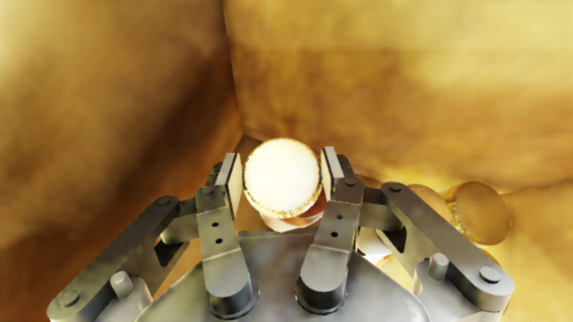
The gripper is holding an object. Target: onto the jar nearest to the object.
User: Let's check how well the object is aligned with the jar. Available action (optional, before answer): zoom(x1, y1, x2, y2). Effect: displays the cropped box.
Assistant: zoom(200, 80, 410, 290)
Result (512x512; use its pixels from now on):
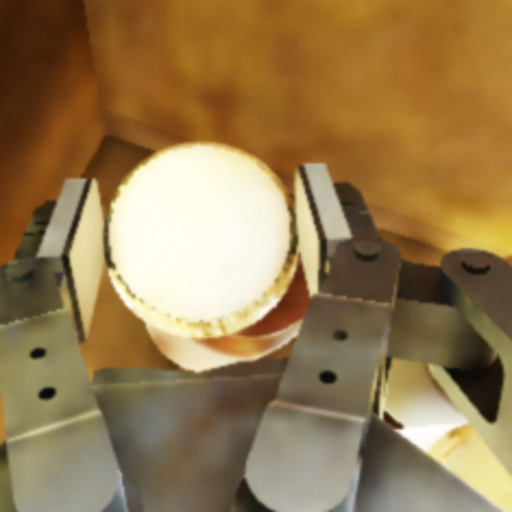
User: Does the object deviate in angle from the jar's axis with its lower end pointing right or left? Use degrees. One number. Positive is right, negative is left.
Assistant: 14
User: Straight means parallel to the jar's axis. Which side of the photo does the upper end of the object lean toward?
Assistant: The left.
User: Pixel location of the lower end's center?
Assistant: (201, 241)
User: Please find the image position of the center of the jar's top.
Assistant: (258, 253)
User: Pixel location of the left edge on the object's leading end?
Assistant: (105, 242)
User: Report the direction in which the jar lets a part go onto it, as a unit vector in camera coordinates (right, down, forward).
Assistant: [-0.20, 0.34, 0.92]
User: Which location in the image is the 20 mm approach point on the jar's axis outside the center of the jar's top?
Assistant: (279, 232)
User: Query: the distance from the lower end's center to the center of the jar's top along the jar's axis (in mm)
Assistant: 8.4
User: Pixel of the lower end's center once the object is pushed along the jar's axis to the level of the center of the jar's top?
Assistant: (196, 250)
